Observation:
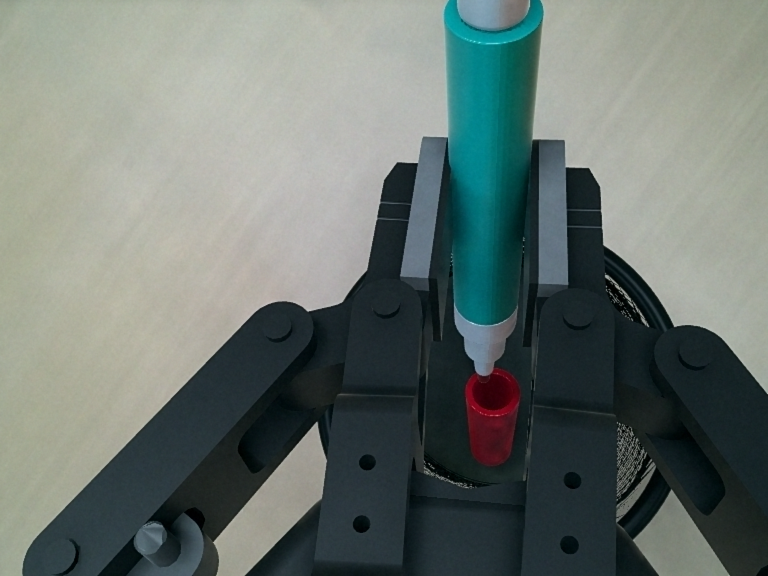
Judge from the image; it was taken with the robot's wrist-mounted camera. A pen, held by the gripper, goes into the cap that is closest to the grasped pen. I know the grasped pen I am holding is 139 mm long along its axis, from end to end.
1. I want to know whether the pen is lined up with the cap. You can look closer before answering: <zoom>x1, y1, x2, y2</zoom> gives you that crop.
<zoom>420, 310, 540, 430</zoom>
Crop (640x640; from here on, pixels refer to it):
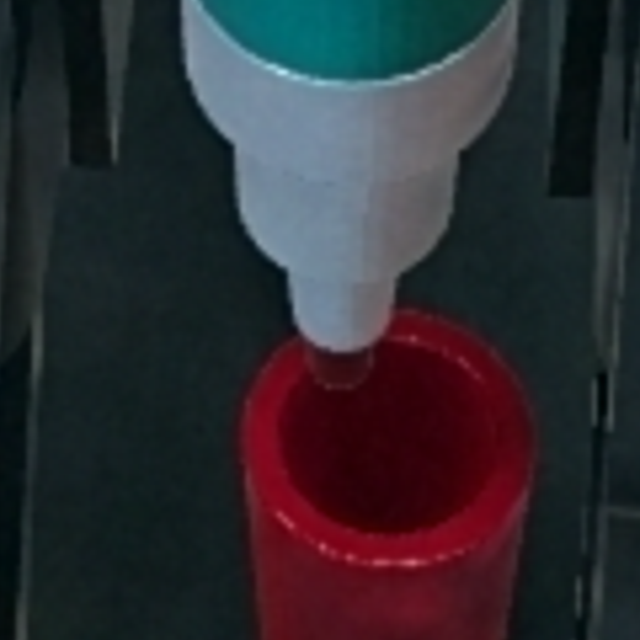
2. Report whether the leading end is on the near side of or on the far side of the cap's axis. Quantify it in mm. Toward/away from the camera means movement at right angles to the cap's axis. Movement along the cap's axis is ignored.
Near side, 1.8 mm
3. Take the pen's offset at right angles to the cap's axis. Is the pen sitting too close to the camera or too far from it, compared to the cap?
Too close
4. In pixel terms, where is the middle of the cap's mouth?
(388, 434)
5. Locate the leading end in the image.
(340, 370)
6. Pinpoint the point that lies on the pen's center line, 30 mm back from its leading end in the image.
(347, 91)
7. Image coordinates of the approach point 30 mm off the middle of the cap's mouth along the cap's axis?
(397, 169)
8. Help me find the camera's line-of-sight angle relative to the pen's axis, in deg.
27°
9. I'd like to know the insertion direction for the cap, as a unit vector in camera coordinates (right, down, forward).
[0.10, 0.57, 0.82]
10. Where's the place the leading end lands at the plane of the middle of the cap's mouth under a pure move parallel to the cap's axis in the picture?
(339, 461)
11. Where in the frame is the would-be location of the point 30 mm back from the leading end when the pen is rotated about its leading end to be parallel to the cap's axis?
(344, 84)
